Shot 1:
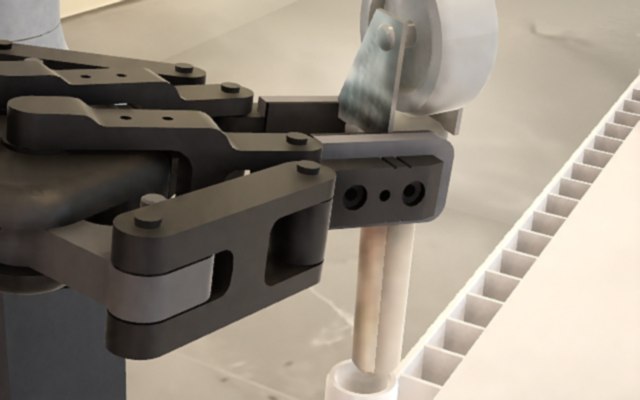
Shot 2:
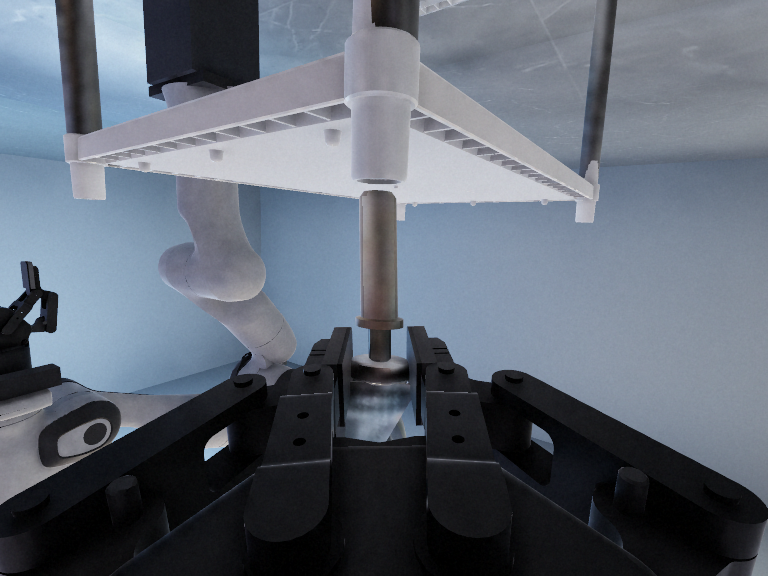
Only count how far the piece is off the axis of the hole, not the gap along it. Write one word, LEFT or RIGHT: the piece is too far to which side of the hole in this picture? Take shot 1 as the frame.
RIGHT
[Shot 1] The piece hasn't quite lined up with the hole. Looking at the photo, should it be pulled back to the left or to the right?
It should be pulled back to the left.
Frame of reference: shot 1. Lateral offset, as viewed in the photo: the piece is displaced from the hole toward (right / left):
Right
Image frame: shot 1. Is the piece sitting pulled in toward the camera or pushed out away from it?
Pushed out away from the camera, 1.3 mm.
